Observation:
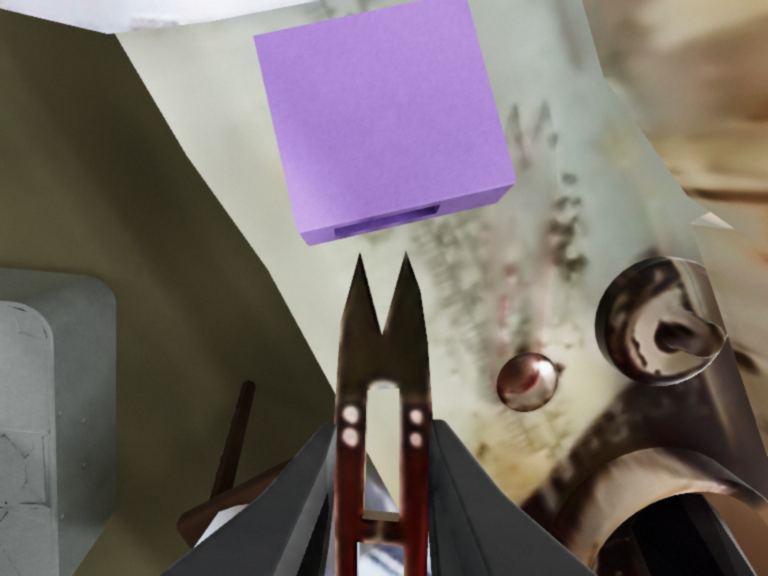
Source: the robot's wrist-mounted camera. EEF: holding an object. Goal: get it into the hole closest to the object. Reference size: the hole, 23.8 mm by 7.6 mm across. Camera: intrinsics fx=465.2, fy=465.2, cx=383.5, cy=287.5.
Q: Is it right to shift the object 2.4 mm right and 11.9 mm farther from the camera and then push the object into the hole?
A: Not yet. That move goes the wrong way. Swing the object's rear end 14° right and 2° farther from the camera, pivoting on its leading end. Turn it 3° clockwise, as seen from its rear end. Shift the object 2.4 mm right and 11.9 mm closer to the camera. Then guide it straight in.
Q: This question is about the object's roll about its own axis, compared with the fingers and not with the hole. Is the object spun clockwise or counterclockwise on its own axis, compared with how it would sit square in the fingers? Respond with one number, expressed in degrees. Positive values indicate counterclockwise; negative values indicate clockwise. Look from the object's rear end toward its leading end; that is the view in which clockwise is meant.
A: 2
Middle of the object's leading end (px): (383, 252)
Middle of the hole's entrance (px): (386, 220)
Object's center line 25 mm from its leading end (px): (382, 354)
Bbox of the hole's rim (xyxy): [332, 204, 441, 236]
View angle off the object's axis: 79°
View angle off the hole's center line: 77°
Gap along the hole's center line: 4.7 mm
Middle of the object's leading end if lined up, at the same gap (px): (391, 241)
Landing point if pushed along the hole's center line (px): (379, 234)
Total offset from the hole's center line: 12.2 mm
